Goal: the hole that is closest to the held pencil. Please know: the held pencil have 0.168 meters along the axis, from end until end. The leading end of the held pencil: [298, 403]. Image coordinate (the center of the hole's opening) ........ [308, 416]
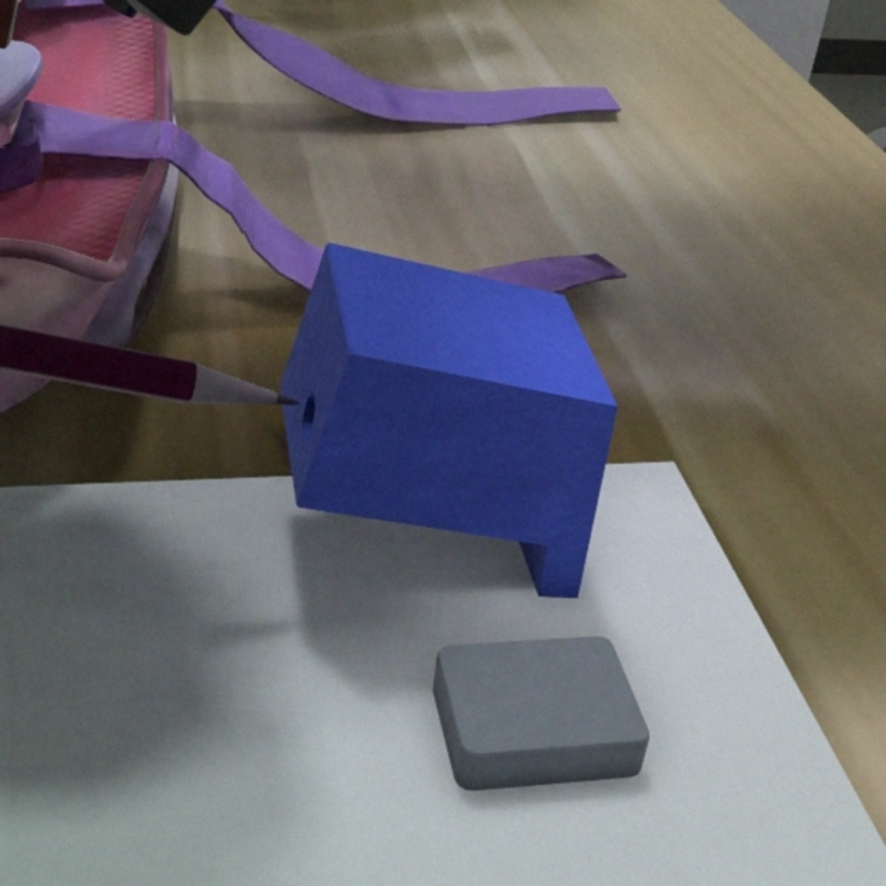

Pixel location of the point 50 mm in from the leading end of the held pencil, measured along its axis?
[35, 353]
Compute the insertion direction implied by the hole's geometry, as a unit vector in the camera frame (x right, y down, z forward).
[0.93, 0.16, 0.34]
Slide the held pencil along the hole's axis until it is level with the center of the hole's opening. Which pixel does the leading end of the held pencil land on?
[310, 405]
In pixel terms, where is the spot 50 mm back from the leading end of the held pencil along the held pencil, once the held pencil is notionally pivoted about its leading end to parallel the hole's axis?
[34, 355]
